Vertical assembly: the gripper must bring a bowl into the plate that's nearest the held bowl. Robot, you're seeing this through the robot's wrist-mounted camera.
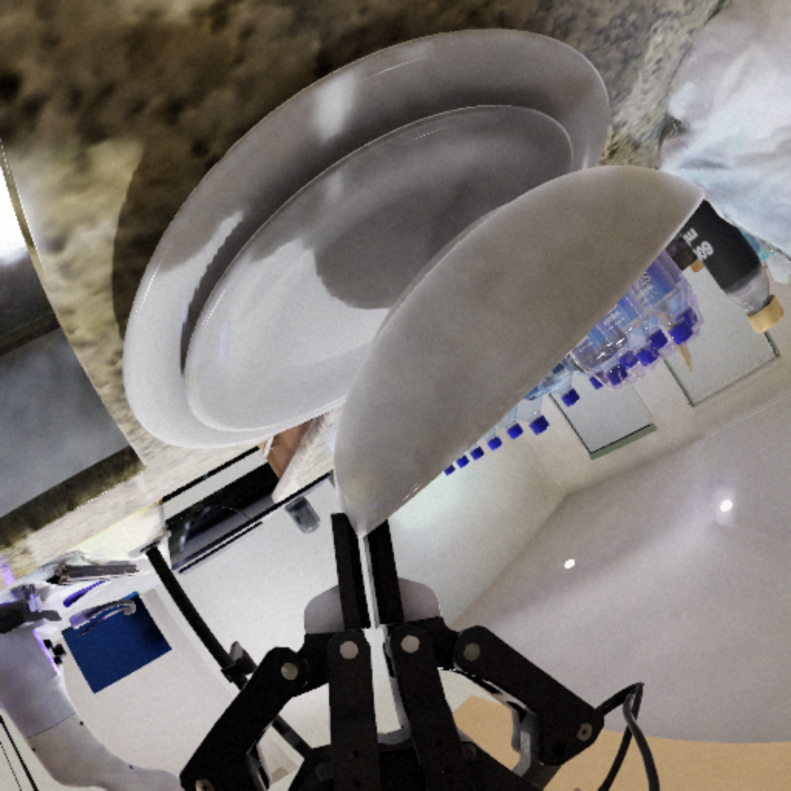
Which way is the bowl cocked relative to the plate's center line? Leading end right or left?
left

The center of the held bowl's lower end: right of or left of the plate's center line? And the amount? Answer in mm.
right, 22.4 mm

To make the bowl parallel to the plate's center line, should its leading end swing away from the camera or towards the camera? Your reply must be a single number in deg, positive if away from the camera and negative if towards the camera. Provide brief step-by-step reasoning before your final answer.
If it were straight, the bowl would be seen about 75° from end-on
It's seen about 75° from end-on
Its back end leans 75 - 75 = 0°
Answer: 0
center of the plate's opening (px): (404, 304)
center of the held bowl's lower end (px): (457, 294)
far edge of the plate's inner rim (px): (438, 334)
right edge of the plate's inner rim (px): (564, 183)
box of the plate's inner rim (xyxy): [201, 123, 565, 425]
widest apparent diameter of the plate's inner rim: 440 px
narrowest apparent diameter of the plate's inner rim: 174 px
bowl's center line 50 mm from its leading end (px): (535, 371)
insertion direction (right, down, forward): [-0.57, -0.80, 0.15]
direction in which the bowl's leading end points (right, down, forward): [-0.66, -0.72, 0.20]
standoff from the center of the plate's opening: 13.0 mm
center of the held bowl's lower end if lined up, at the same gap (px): (420, 324)
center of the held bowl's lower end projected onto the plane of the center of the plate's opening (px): (440, 274)
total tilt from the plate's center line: 7°
